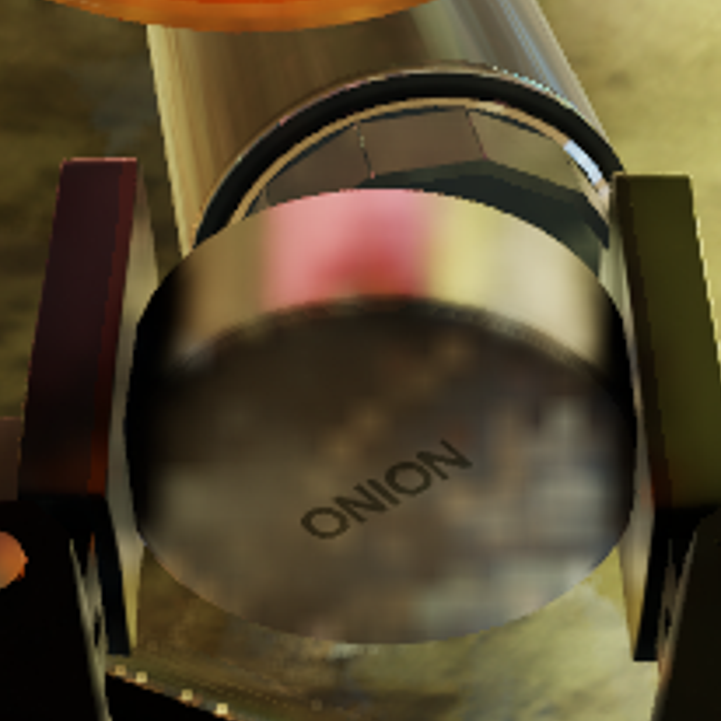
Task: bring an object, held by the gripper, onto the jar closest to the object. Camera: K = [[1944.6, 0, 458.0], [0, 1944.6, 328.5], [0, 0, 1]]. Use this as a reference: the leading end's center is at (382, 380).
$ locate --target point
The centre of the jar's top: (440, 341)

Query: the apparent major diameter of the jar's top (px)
416

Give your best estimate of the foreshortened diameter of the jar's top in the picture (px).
328

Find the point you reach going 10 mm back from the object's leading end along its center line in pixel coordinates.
(382, 466)

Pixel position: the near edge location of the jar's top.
(390, 170)

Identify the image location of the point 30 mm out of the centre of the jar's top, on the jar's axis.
(514, 565)

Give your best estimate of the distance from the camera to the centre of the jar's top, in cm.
17.4 cm

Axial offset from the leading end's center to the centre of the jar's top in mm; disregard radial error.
5 mm

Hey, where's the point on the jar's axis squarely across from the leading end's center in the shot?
(451, 374)

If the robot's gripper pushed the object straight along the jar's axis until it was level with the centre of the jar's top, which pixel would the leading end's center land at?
(373, 347)

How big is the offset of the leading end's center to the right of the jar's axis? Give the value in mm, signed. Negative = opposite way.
-6

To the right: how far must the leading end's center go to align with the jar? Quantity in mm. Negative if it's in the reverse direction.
6

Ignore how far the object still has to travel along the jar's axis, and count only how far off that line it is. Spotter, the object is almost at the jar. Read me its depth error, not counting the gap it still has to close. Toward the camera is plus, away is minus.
+2 mm

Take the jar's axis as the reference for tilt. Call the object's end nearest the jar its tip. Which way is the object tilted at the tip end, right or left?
Right

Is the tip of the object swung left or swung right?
It's swung right.

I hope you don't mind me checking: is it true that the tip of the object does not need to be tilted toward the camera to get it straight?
Yes

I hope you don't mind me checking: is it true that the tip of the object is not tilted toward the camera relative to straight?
No
